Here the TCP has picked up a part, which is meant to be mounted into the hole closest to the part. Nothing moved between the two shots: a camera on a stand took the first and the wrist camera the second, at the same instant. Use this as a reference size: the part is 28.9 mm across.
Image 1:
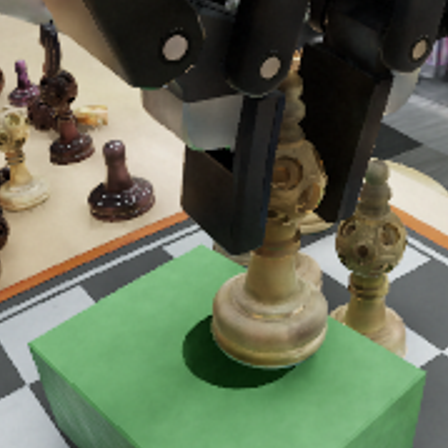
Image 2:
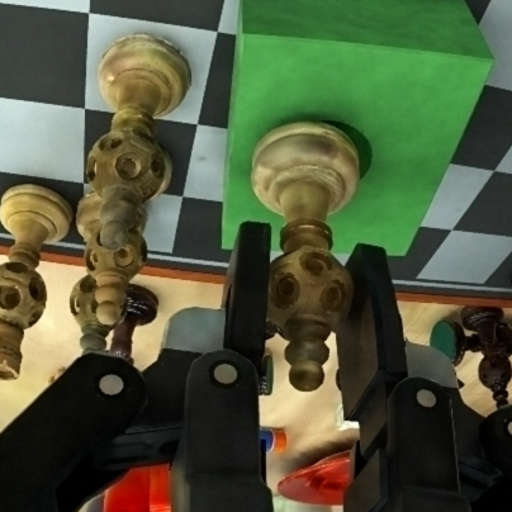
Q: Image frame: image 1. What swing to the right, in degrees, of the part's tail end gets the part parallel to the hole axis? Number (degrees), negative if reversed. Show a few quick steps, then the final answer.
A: Leading end at (268, 332)
50 mm back along its center line: (277, 150)
If it were straight, that would be at (262, 151)
The difference has a component of 15.4 px to the right
At about 4.78 px/mm, that's 15.4 / 4.78 = 3.2 mm
Its tail end leans asin(3.2 / 50) = 4° that way, so its leading end points to the left
Answer: -4
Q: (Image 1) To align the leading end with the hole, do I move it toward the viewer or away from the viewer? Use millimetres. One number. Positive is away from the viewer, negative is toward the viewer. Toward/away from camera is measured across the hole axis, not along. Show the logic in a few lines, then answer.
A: Image 1: leading end at (268, 332), hole at (242, 345)
Image 2: leading end at (305, 158), hole at (317, 161)
Let g be the gap along the axis, d the offset away from image 1's camera, and s the offset to the right in image 1
s ≈ 7.0 mm
In image 1 it looks 2.7 mm out along the axis: 0.75 g + 0.67 d - 0.02 s = 2.7
In image 2 it looks -3.1 mm across the axis (right is positive): -0.83 d - 0.56 s = -3.1
Solving: g = 4.7 mm, d = -1.0 mm
Answer: 1.0
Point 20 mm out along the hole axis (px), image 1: (237, 283)
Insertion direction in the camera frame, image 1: [0.00, 0.74, 0.68]
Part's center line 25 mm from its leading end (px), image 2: (307, 229)
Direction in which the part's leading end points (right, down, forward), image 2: [0.03, -0.71, 0.70]
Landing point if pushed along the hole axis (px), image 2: (304, 146)
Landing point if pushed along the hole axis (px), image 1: (269, 346)
